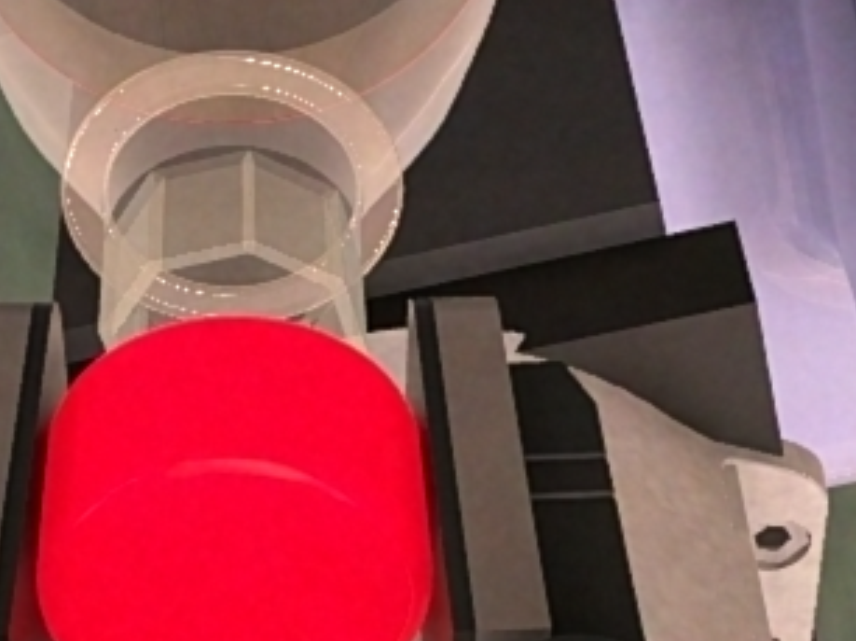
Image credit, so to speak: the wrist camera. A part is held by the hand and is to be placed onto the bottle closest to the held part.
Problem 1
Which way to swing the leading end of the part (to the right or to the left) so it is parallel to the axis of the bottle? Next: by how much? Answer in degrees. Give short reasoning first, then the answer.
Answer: Leading end at (234, 445)
10 mm back along its center line: (234, 538)
If it were straight, that would be at (233, 538)
The difference has a component of 1.0 px to the right
At about 13.21 px/mm, that's 1.0 / 13.21 = 0.1 mm
Its back end leans asin(0.1 / 10) = 1° that way, so its leading end points to the left
Final answer: right, 1°

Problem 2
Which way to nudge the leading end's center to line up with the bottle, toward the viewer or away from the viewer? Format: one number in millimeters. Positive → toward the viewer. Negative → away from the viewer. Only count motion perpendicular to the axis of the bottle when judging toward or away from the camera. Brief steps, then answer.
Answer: Leading end at (234, 445), bottle at (233, 343)
Gap along the axis ≈ 22.4 mm
Pushed straight on, it lands at (234, 263)
Its miss has a component of 80.2 px toward the viewer
Scale that way ≈ 8.6 px/mm
Offset = 80.2 / 8.6 = 9.3 mm
Final answer: -9.3

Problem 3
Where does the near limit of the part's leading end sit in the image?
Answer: (234, 305)

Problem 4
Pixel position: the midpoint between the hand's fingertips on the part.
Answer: (237, 435)

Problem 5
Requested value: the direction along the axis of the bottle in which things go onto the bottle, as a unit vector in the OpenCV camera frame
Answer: [-0.02, -0.66, 0.75]

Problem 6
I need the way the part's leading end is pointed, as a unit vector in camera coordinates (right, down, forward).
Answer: [-0.02, -0.66, 0.75]

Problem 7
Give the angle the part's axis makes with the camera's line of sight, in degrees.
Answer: 44°

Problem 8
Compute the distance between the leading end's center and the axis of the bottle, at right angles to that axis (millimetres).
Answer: 9.3 mm
